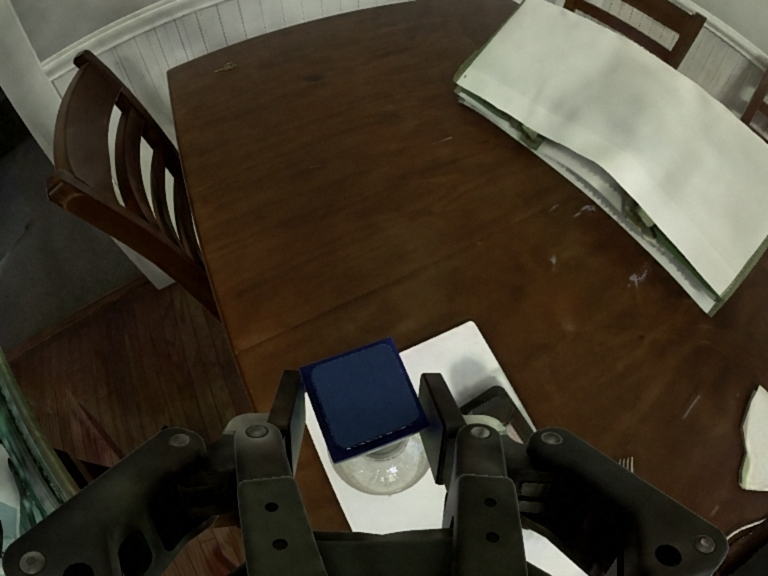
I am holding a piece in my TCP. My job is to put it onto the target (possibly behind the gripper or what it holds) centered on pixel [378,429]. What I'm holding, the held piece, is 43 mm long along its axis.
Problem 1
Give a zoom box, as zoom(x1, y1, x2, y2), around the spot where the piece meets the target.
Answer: zoom(240, 320, 430, 510)
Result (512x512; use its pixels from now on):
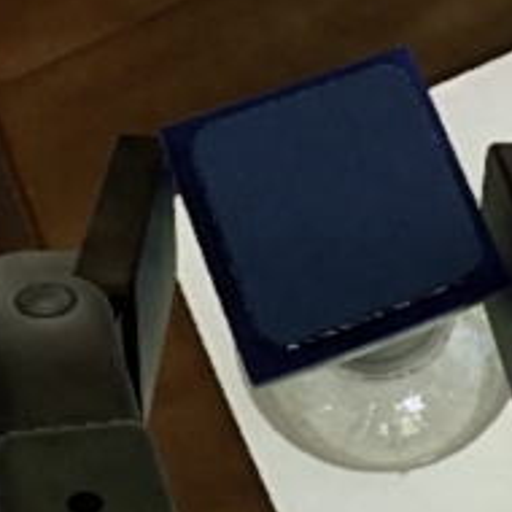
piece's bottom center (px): (319, 257)
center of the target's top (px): (373, 294)
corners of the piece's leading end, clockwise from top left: (183, 195), (378, 126), (458, 316), (257, 393)
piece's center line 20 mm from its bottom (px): (325, 235)
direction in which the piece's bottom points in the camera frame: [-0.10, 0.45, 0.88]
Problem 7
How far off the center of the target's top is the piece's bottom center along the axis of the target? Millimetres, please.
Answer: Unclear when looking along the axis: probably 19 to 38 mm. A side view would help.
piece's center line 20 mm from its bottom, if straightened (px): (307, 229)
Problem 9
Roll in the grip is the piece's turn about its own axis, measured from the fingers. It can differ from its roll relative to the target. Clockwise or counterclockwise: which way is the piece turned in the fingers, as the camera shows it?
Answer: counterclockwise
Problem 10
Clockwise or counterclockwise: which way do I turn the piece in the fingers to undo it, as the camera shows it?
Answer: clockwise
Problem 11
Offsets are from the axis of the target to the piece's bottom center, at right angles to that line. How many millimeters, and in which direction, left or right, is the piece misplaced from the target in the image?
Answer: 7 mm, left
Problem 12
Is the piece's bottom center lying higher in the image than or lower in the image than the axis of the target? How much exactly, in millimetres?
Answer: 2 mm higher
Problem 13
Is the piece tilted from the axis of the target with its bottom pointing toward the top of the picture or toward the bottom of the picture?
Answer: up
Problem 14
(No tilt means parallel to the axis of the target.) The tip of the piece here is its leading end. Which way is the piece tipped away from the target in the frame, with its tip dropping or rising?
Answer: rising
